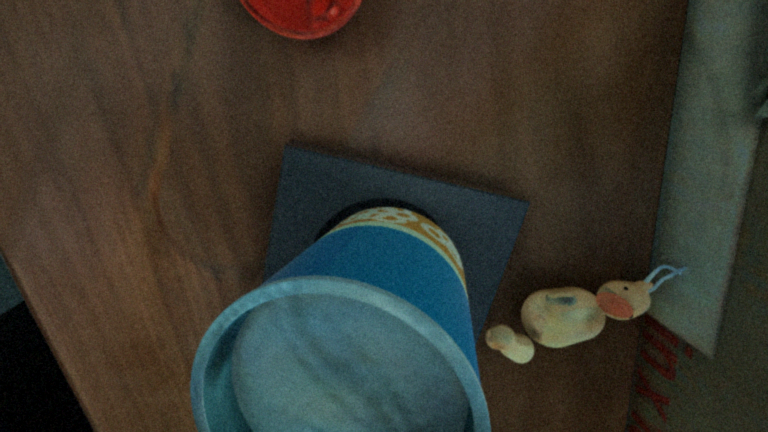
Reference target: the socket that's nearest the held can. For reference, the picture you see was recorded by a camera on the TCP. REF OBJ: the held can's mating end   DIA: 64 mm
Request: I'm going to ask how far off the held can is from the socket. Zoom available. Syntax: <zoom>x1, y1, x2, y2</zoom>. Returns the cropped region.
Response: <zoom>100, 22, 510, 432</zoom>
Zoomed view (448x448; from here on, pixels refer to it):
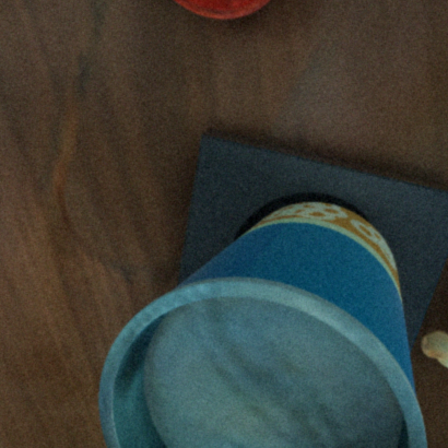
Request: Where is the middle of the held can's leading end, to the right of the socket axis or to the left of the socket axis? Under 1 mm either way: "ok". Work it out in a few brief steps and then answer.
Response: Leading end at (315, 281), socket at (306, 267)
Gap along the axis ≈ 9.8 mm
Pushed straight in, it lands at (312, 270)
Its miss has a component of 4.8 px to the right
Scale that way ≈ 2.39 px/mm
Offset = 4.8 / 2.39 = 2.0 mm
Answer: Right
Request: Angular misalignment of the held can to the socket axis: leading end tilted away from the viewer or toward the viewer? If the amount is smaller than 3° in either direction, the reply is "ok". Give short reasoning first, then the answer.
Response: Leading end at (315, 281)
50 mm back along its center line: (285, 355)
If it were straight, that would be at (336, 372)
The difference has a component of 22.7 px toward the viewer
At about 3.08 px/mm, that's 22.7 / 3.08 = 7.4 mm
Its back end leans asin(7.4 / 50) = 9° that way, so its leading end points away from the viewer
Answer: Away
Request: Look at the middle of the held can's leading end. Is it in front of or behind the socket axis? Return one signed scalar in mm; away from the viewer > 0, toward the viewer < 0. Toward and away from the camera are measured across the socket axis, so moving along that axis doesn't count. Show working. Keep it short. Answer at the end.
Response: Leading end at (315, 281), socket at (306, 267)
Gap along the axis ≈ 9.8 mm
Pushed straight in, it lands at (312, 270)
Its miss has a component of 3.8 px away from the viewer
Scale that way ≈ 2.15 px/mm
Offset = 3.8 / 2.15 = 1.8 mm
Answer: +1.8
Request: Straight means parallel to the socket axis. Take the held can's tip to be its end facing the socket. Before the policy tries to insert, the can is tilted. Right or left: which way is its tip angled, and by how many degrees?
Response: Right, 14 degrees
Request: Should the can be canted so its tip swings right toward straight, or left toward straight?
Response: Left
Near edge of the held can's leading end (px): (301, 202)
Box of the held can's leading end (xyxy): [237, 201, 398, 354]
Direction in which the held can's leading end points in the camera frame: [0.17, -0.21, 0.96]
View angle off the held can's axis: 25°
